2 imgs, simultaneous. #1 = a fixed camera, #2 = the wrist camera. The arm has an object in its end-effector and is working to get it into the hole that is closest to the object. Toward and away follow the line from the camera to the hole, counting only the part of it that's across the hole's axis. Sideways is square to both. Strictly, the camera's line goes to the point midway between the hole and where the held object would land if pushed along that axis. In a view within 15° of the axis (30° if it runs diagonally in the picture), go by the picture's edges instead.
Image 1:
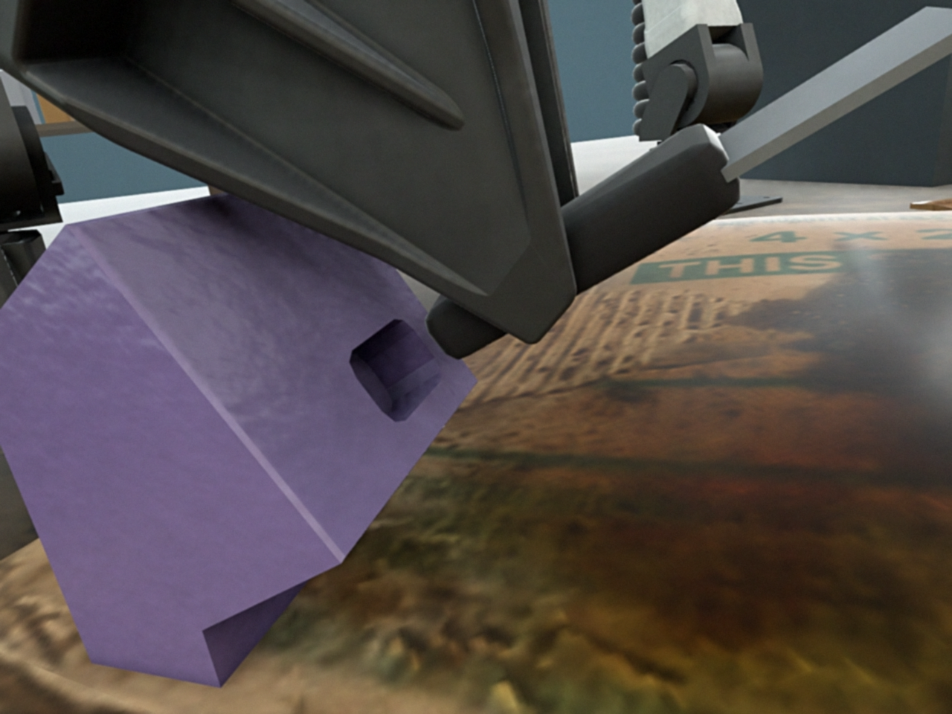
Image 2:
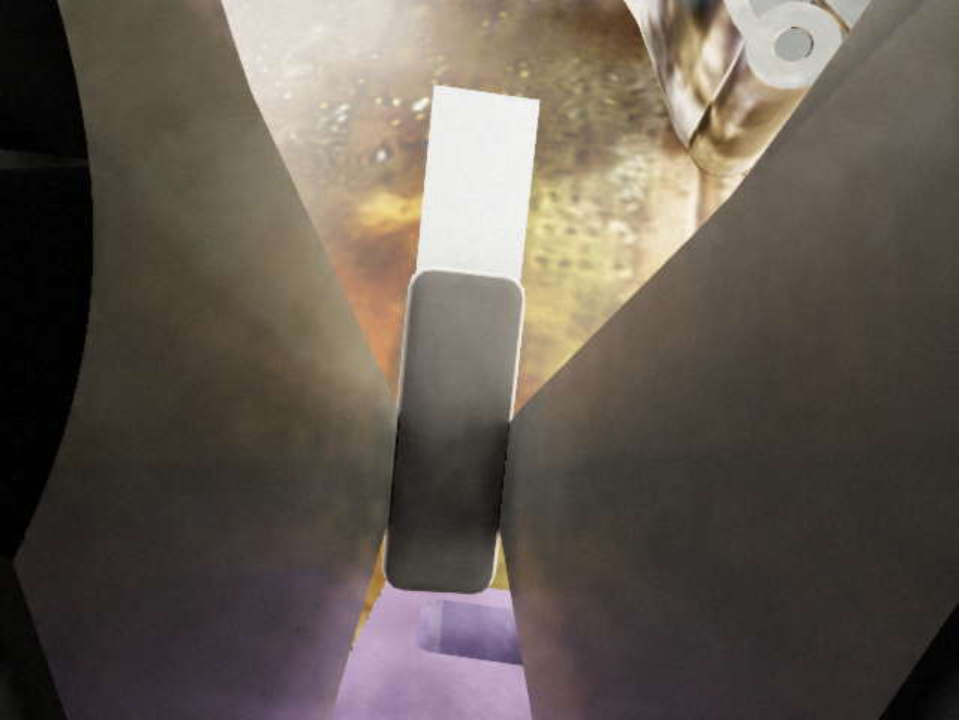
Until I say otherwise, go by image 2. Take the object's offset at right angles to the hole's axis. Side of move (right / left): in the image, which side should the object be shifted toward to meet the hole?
Right

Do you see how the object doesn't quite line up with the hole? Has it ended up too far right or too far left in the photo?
It's ended up too far left.

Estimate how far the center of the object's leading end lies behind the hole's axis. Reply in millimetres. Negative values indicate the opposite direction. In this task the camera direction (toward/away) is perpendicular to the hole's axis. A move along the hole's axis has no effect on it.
0

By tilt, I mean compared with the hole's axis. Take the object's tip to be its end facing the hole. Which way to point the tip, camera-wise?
Away from the camera.

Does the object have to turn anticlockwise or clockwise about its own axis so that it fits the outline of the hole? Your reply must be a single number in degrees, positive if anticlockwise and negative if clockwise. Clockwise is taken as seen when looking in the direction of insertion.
-10

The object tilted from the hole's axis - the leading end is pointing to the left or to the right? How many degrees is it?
1 degree left
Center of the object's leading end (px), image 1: [445, 324]
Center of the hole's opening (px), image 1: [399, 367]
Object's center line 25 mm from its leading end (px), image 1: [553, 259]
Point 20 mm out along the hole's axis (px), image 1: [480, 312]
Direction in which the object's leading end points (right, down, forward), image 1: [-0.77, 0.43, 0.47]
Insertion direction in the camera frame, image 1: [-0.75, 0.47, 0.46]
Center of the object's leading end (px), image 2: [437, 583]
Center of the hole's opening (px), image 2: [482, 630]
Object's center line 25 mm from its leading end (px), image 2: [450, 447]
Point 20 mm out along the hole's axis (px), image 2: [492, 525]
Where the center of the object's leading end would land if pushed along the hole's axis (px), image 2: [433, 627]
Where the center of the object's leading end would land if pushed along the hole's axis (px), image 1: [414, 345]

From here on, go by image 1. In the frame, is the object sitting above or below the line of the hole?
Above

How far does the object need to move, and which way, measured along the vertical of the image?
2 mm toward the bottom
